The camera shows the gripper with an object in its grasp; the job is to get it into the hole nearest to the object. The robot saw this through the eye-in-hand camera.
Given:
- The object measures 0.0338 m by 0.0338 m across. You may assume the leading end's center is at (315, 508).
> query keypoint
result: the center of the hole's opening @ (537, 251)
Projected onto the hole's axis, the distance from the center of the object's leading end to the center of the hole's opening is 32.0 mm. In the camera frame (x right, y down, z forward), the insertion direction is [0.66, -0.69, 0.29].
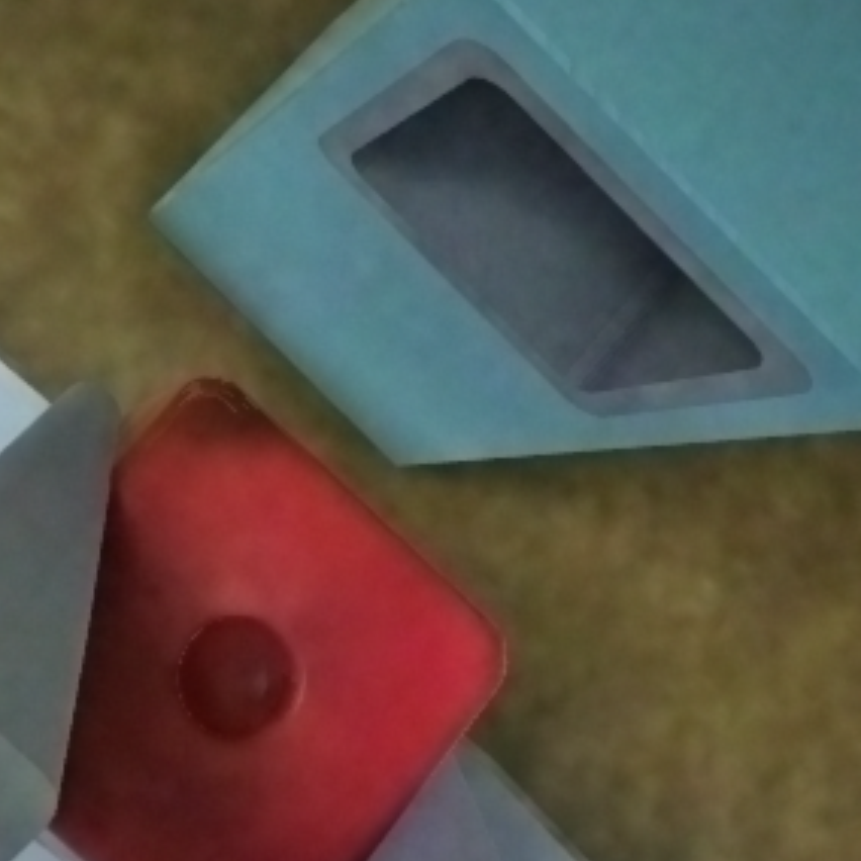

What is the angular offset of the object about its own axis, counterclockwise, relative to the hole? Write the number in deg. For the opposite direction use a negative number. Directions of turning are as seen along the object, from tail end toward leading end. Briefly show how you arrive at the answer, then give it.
Across its leading end, its midline runs from (176, 379) to (453, 637)
Matched to the hole, that would run from (177, 378) to (451, 636)
So it's rolled about 2° counterclockwise
Answer: 2
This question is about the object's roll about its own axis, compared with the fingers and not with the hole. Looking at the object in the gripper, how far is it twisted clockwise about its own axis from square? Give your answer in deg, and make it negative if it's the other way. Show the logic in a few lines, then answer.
Across its leading end, its midline runs from (176, 379) to (453, 637)
Square in the fingers, that would run from (180, 378) to (446, 635)
So it's rolled about 5° counterclockwise
Answer: -5
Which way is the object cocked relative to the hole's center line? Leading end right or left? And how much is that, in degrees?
1° left
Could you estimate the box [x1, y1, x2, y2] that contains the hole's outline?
[342, 68, 776, 395]
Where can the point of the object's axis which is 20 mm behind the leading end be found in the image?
(164, 690)
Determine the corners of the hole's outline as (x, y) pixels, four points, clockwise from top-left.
(342, 159), (483, 68), (776, 365), (578, 395)
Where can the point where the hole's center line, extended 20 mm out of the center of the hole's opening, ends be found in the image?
(401, 408)
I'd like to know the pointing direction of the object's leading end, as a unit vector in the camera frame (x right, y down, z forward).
[0.65, -0.71, 0.28]
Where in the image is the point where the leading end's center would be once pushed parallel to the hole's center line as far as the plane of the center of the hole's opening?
(537, 251)
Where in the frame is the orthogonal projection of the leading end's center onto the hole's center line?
(315, 508)
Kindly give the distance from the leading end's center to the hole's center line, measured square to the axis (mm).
0.0
